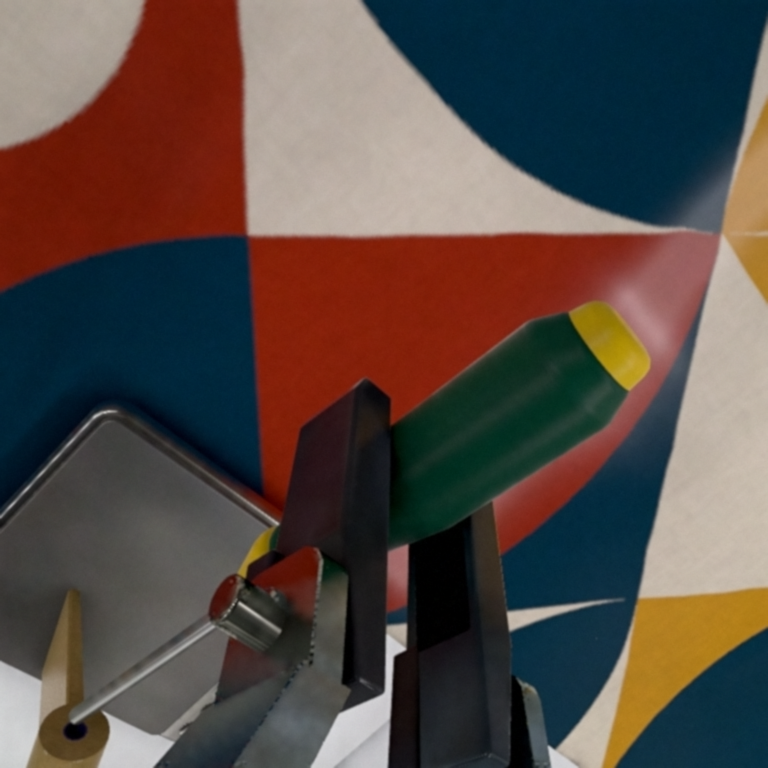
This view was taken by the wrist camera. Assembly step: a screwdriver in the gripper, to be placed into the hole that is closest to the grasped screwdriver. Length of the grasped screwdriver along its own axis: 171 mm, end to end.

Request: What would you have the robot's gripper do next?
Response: Swing the screwdriver's rear end 21 degrees left and 16 degrees away from the camera, pivoting on its leading end. Shift the screwdriver 1 mm right and 1 mm away from the camera. Then push it straight in.

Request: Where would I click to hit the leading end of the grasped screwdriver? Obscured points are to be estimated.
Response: [75, 717]

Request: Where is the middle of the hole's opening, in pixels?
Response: [75, 730]

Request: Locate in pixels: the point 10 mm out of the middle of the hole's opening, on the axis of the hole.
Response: [84, 703]

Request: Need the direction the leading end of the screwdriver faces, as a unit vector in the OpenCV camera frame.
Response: [-0.72, 0.57, 0.40]

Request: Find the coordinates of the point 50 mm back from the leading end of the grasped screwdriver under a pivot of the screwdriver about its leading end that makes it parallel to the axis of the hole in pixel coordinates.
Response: [127, 570]

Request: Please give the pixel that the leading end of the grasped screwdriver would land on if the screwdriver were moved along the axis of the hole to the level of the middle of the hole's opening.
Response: [69, 733]

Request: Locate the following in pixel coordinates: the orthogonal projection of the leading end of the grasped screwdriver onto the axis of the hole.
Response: [81, 714]
